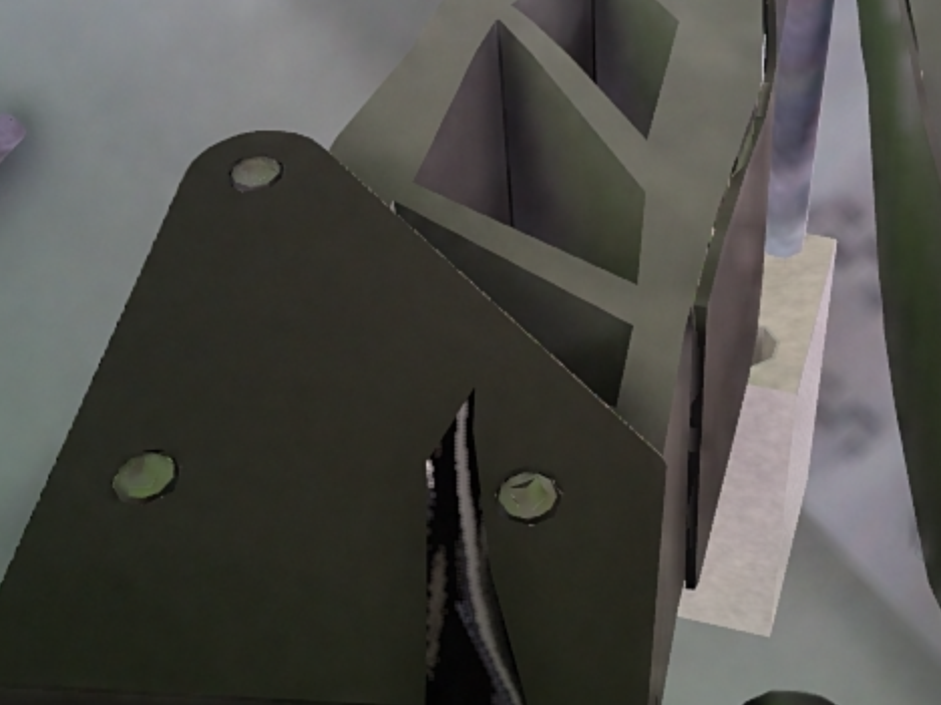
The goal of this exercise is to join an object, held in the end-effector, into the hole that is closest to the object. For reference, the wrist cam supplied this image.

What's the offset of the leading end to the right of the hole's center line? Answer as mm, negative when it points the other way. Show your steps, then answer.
Leading end at [781, 241], hole at [747, 344]
Gap along the axis ≈ 18.0 mm
Pushed straight in, it lands at [769, 364]
Its miss has a component of 23.6 px right
Scale that way ≈ 9.24 px/mm
Offset = 23.6 / 9.24 = 2.6 mm
Answer: +2.6
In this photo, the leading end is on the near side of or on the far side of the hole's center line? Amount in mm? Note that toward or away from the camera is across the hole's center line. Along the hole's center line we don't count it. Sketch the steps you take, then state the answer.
Leading end at [781, 241], hole at [747, 344]
Gap along the axis ≈ 18.0 mm
Pushed straight in, it lands at [769, 364]
Its miss has a component of 17.8 px to the near side
Scale that way ≈ 6.65 px/mm
Offset = 17.8 / 6.65 = 2.7 mm
Answer: 2.7 mm to the near side
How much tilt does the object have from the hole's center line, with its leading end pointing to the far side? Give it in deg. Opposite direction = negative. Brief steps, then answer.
Leading end at [781, 241]
20 mm back along its center line: [798, 91]
If it were straight, that would be at [796, 82]
The difference has a component of 9.1 px to the near side
At about 6.46 px/mm, that's 9.1 / 6.46 = 1.4 mm
Its tail end leans asin(1.4 / 20) = 4° that way, so its leading end points to the far side
Answer: +4
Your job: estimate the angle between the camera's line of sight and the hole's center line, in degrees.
44
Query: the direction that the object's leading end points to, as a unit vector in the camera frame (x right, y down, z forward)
[-0.03, 0.71, 0.70]
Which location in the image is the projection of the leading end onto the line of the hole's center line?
[757, 221]
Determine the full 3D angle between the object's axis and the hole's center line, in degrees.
4
